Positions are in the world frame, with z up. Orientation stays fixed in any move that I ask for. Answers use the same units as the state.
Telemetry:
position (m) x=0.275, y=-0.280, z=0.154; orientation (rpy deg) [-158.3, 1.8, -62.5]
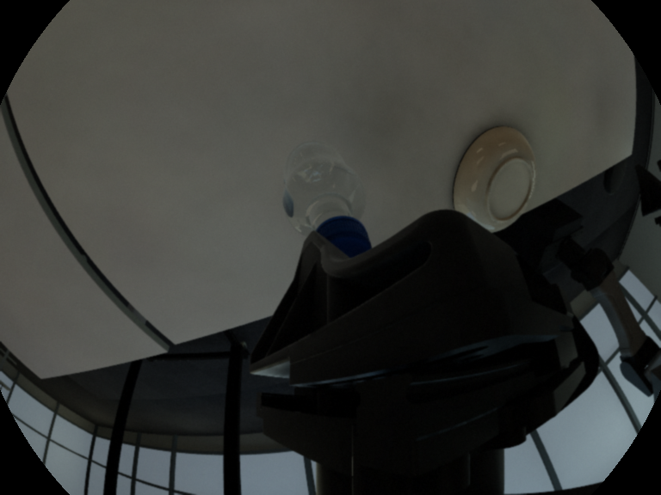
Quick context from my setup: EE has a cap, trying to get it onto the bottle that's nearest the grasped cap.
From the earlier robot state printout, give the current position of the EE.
x=0.275, y=-0.280, z=0.154

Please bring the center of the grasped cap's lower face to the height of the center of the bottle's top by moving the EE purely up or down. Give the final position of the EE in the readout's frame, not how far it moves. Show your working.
Now at x=0.275, y=-0.280, z=0.154
Move by x=0.000, y=0.000, z=-0.009
x: 0.275 + 0.000 = 0.275
y: -0.280 + 0.000 = -0.280
z: 0.154 - 0.009 = 0.145
So: x=0.275, y=-0.280, z=0.145
